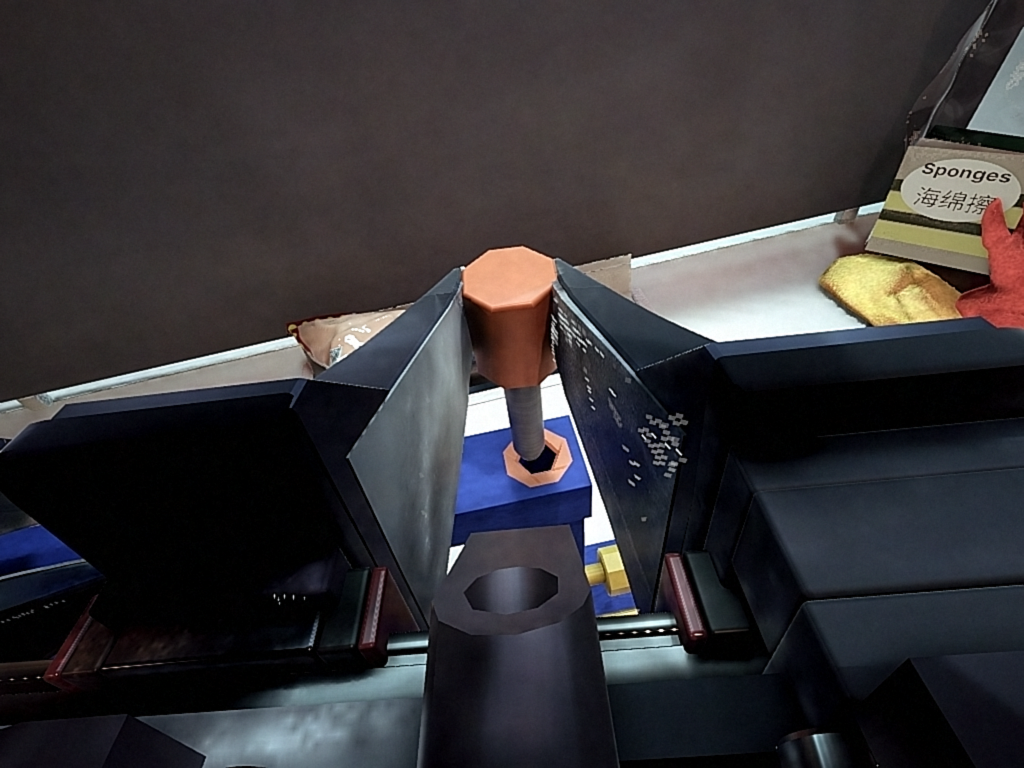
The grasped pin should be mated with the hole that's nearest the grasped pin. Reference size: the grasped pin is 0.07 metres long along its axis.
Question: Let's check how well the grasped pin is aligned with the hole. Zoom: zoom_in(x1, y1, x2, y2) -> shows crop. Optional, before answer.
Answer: zoom_in(430, 330, 620, 520)
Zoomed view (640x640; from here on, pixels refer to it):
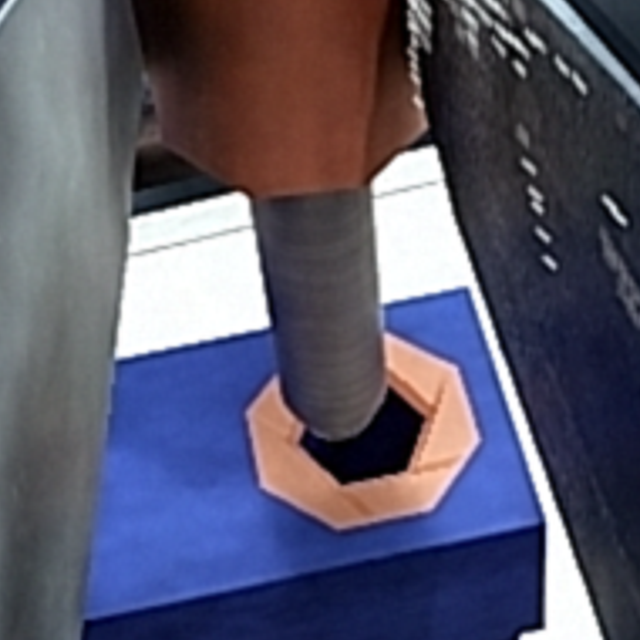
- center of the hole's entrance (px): [361, 425]
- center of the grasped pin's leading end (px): [336, 411]
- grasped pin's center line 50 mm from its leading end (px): [292, 40]
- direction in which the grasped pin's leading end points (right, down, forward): [0.09, 0.63, 0.77]
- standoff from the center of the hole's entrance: 9 mm
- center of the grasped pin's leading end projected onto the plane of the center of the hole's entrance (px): [345, 466]
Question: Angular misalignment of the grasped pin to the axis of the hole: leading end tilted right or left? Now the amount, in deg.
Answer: left, 1 deg
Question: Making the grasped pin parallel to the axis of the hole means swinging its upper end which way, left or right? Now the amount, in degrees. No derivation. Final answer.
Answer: left, 1 deg
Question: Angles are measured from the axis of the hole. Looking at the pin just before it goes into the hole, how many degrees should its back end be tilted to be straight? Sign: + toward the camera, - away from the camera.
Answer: -3°
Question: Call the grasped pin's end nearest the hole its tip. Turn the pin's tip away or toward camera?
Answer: toward
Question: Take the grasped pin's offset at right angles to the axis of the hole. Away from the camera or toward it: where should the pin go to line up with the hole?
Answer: Away from it
